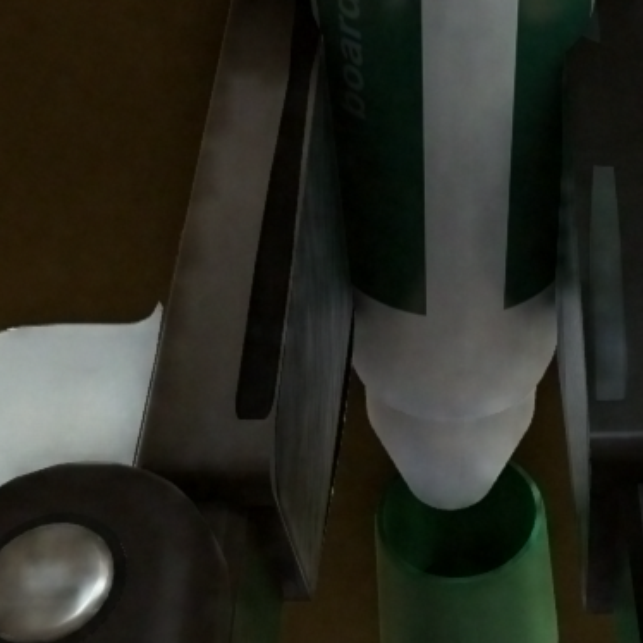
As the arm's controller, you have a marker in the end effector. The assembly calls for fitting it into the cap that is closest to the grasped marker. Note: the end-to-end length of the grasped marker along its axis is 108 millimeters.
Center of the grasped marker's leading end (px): (450, 473)
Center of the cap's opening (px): (459, 511)
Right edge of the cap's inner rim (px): (536, 503)
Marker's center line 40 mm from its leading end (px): (452, 103)
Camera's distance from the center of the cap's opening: 10.7 cm
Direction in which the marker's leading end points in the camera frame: [-0.04, 0.76, 0.65]
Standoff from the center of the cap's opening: 0.54 cm
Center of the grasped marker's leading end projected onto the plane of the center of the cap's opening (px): (453, 509)
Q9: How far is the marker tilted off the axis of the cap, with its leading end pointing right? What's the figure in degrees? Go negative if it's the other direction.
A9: -3
